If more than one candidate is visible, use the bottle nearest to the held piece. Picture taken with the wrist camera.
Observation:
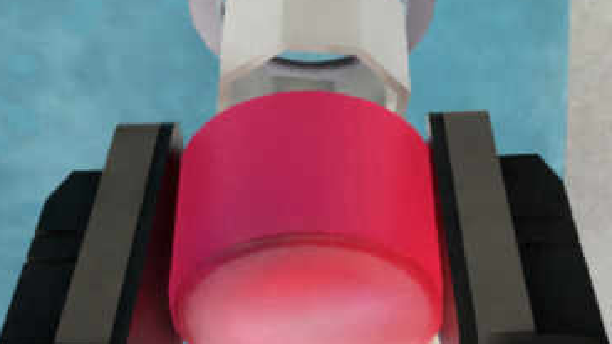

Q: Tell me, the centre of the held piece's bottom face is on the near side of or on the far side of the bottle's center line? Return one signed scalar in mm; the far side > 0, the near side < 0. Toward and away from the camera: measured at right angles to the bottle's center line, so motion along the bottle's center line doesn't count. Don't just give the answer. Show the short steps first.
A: Leading end at (306, 178), bottle at (311, 112)
Gap along the axis ≈ 8.2 mm
Pushed straight on, it lands at (306, 126)
Its miss has a component of 13.8 px to the far side
Scale that way ≈ 5.67 px/mm
Offset = 13.8 / 5.67 = 2.4 mm
So: 2.4
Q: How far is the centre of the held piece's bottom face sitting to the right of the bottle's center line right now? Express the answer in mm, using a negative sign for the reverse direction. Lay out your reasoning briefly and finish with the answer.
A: Leading end at (306, 178), bottle at (311, 112)
Gap along the axis ≈ 8.2 mm
Pushed straight on, it lands at (306, 126)
Its miss has a component of 4.7 px left
Scale that way ≈ 8.23 px/mm
Offset = 4.7 / 8.23 = 0.6 mm
So: -0.6
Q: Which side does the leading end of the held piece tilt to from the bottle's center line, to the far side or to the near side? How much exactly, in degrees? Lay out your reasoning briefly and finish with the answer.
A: If it were straight, the held piece would be seen about 49° from end-on
It's seen about 51° from end-on
Its back end leans 51 - 49 = 2° to the far side, so its leading end points to the near side
So: 2 deg to the near side
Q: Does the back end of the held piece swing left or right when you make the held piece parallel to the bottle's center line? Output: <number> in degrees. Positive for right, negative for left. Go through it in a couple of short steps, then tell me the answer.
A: Leading end at (306, 178)
10 mm back along its center line: (307, 248)
If it were straight, that would be at (306, 247)
The difference has a component of 1.0 px right
At about 8.99 px/mm, that's 1.0 / 8.99 = 0.1 mm
Its back end leans asin(0.1 / 10) = 1° that way, so its leading end points left
So: -1
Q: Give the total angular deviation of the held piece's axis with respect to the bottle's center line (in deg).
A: 1
